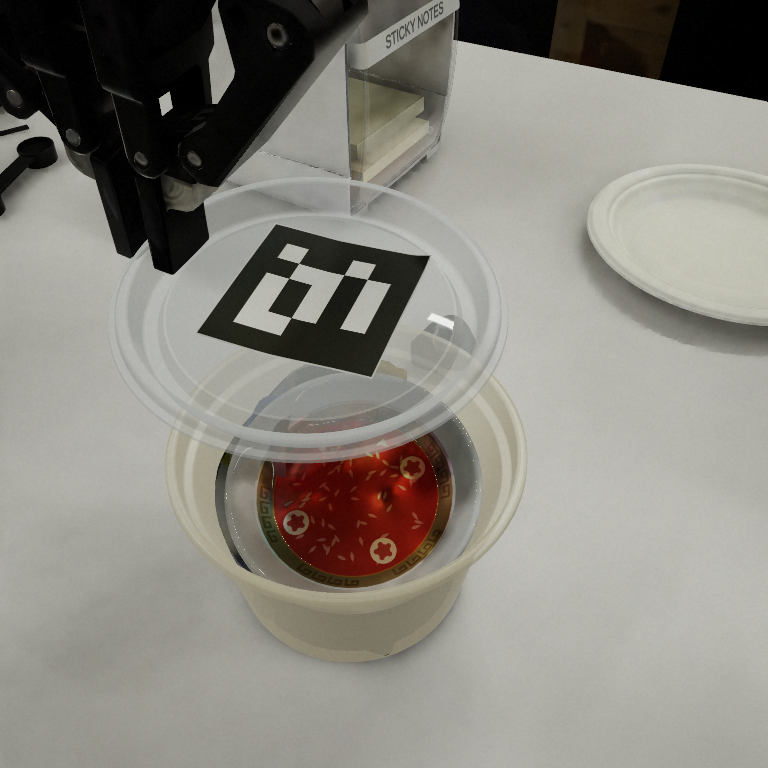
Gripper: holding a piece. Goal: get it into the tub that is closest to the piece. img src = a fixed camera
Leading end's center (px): (312, 313)
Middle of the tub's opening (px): (347, 436)
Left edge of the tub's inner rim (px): (174, 448)
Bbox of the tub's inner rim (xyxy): [174, 322, 516, 592]
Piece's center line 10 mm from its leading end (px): (311, 290)
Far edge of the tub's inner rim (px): (338, 322)
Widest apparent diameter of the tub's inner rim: 344 px
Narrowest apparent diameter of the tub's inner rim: 268 px
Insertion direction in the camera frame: [-0.01, 0.69, 0.73]
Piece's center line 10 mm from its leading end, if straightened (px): (310, 288)
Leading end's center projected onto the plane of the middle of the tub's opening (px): (317, 379)
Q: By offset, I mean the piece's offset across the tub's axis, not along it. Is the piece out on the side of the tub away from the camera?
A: Yes
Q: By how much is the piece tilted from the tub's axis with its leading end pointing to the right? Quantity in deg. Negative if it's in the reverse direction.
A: -1
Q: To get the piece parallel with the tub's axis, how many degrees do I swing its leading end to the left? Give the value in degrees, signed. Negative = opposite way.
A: -1
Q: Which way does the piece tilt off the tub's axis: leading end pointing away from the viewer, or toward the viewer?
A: Away
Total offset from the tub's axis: 28 mm
